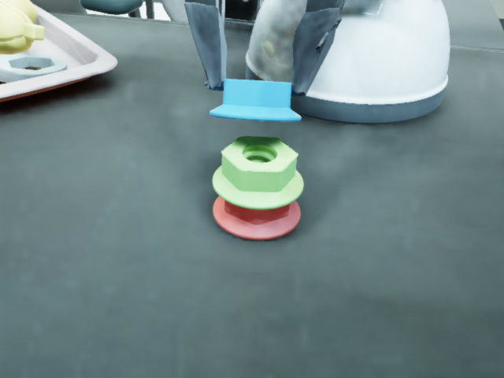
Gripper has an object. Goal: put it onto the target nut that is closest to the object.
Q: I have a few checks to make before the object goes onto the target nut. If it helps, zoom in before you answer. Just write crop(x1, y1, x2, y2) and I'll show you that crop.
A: crop(180, 40, 350, 210)
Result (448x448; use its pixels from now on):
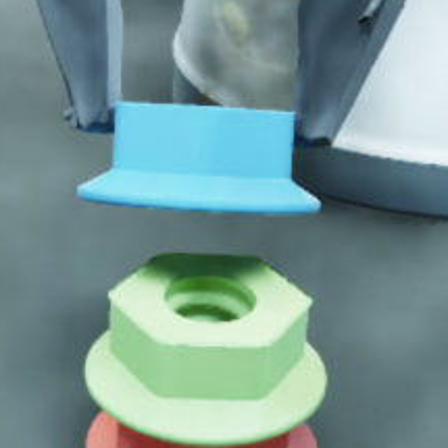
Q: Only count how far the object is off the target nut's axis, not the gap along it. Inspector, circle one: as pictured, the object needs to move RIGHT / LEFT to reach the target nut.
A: Right
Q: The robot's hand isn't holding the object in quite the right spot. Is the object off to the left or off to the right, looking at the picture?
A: It's off to the left.
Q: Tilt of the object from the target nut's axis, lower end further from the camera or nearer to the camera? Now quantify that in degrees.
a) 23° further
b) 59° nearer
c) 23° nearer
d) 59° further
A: c
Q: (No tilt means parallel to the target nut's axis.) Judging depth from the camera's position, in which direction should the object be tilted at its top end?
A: Toward the camera's position
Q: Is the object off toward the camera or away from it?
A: away
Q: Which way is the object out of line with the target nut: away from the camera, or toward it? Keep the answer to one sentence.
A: It is out of line away from the camera.
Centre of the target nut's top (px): (210, 296)
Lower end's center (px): (198, 205)
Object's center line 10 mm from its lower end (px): (202, 133)
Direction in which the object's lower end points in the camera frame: [-0.06, 0.98, 0.20]
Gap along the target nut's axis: 7.5 mm
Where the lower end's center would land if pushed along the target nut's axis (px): (195, 251)
